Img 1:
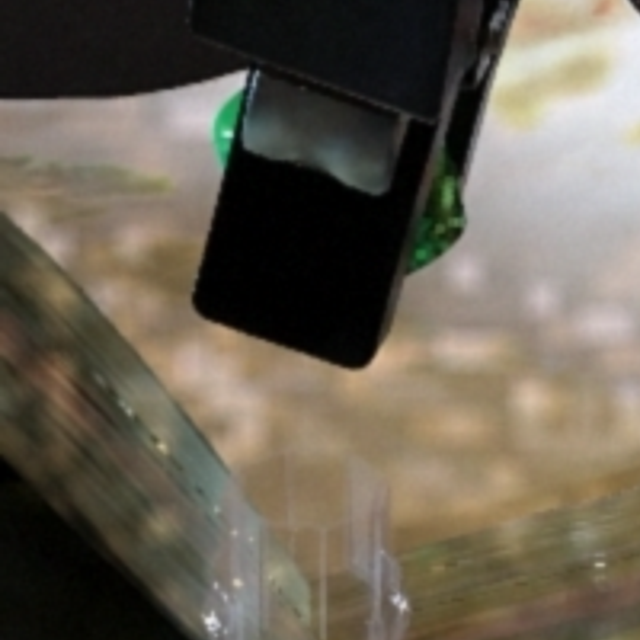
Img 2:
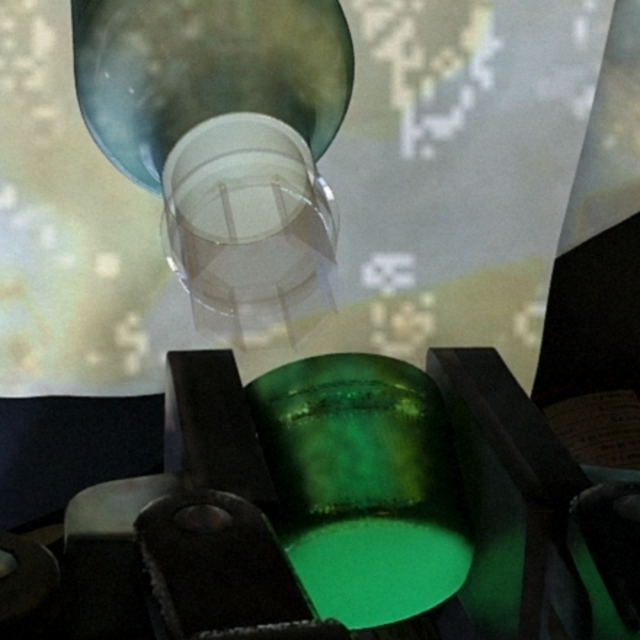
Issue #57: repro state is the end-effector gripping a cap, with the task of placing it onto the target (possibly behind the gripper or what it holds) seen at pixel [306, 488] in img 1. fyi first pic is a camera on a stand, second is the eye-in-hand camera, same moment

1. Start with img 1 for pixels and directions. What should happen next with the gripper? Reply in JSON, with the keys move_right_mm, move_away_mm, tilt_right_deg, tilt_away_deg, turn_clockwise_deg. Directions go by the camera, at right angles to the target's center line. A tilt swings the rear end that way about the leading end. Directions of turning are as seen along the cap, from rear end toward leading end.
{"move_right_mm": -6.6, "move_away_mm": 4.1, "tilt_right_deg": 16, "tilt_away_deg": -3, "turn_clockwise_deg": 0}
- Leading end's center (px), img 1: [362, 248]
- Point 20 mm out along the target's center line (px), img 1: [305, 341]
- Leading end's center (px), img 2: [329, 419]
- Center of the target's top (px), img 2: [267, 298]
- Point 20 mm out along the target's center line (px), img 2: [288, 392]
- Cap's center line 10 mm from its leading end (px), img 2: [345, 496]
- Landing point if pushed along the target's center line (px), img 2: [287, 251]
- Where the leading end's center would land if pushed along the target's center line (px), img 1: [362, 504]
